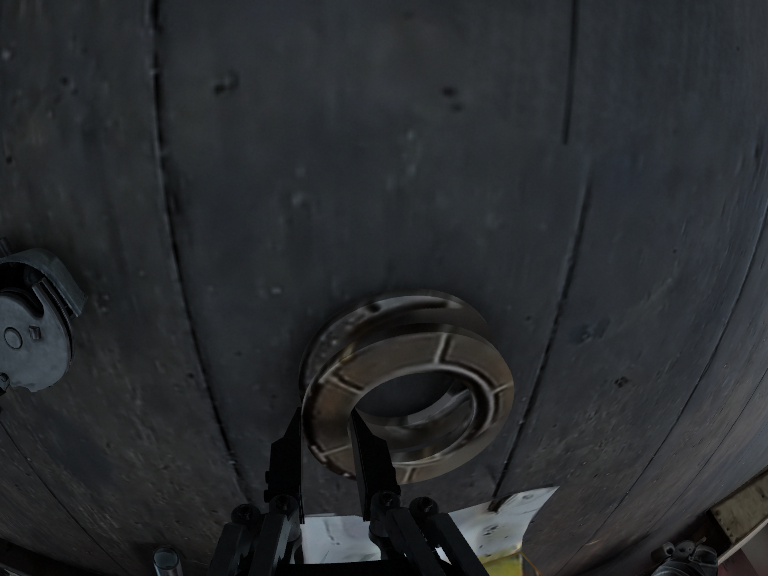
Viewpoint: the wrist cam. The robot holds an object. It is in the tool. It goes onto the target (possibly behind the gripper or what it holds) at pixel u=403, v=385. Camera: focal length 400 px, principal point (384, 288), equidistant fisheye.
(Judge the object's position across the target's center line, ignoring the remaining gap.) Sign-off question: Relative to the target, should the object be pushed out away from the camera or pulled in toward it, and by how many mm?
In toward the camera, 6 mm
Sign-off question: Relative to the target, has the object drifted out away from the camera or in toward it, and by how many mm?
Out away from the camera, 6 mm
